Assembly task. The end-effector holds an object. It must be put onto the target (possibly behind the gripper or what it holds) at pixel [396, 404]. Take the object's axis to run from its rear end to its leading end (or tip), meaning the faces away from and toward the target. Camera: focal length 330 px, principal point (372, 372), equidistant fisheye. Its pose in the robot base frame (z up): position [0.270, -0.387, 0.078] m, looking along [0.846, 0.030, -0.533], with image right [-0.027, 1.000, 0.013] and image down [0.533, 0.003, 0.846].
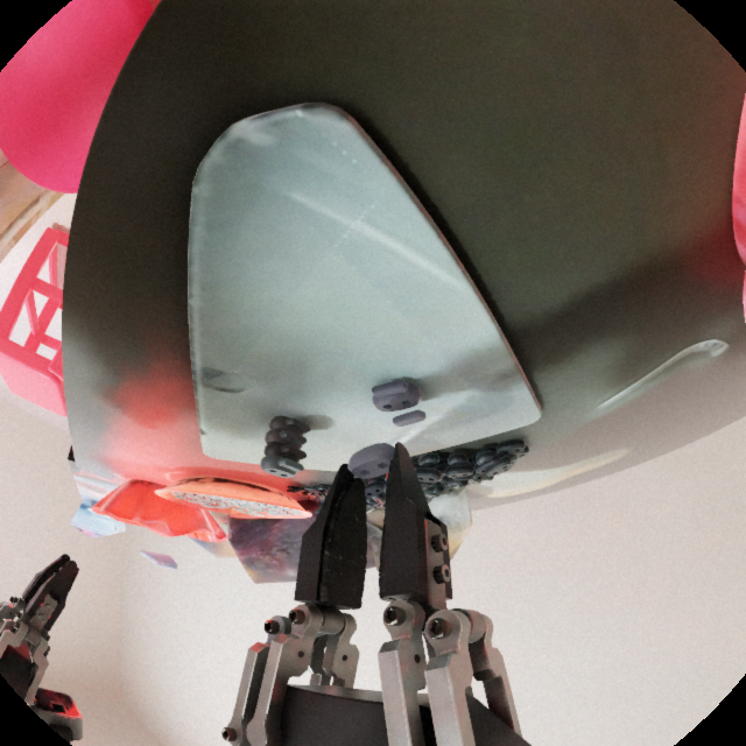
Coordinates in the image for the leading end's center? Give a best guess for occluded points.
(373, 454)
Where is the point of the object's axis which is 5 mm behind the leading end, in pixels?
(373, 464)
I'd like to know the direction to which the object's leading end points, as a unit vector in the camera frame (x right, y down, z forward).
[0.00, -0.69, 0.72]
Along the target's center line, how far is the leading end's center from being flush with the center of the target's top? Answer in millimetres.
23 mm
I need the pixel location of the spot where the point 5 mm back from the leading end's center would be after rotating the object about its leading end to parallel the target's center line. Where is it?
(373, 465)
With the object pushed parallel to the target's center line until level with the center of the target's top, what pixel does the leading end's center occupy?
(372, 403)
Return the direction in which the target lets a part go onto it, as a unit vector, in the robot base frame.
[0.00, 0.00, -1.00]
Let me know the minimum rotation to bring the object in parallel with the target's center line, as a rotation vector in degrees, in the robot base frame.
[-1, 14, 0]
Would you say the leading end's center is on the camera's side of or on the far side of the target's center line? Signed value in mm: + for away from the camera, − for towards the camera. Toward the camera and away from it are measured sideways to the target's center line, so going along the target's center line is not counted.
-2
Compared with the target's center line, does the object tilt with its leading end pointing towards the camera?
no
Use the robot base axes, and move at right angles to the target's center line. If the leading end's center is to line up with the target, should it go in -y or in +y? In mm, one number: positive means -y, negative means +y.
-11
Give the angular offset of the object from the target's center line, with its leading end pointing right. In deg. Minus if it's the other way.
0
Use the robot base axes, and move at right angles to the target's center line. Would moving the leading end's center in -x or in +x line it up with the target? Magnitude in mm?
1 mm +x
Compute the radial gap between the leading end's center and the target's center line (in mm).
11
